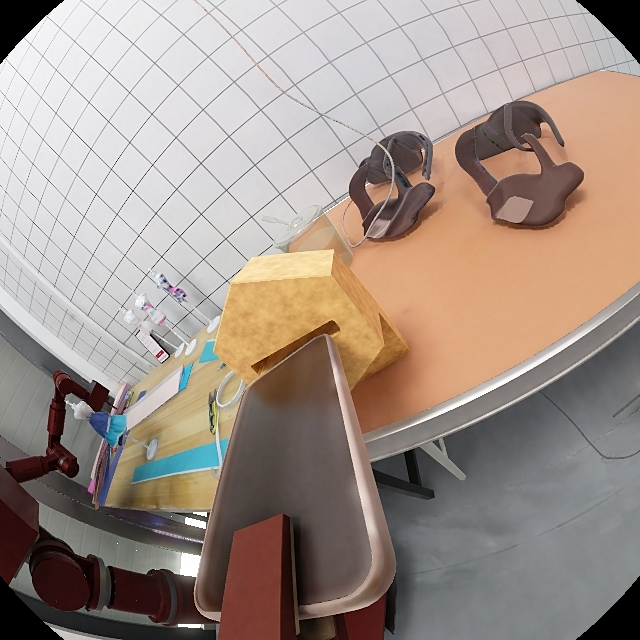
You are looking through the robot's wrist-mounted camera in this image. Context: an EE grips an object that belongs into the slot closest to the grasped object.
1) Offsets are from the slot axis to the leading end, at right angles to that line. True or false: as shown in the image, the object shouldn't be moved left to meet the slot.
True
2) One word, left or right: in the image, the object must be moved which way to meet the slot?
right
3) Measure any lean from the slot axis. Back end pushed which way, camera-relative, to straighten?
Away from the camera.
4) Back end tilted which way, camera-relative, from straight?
Toward the camera.
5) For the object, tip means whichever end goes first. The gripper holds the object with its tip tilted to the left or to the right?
The tip is tilted to the left.
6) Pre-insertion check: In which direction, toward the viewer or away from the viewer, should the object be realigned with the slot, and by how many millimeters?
Toward the viewer, 6.0 mm
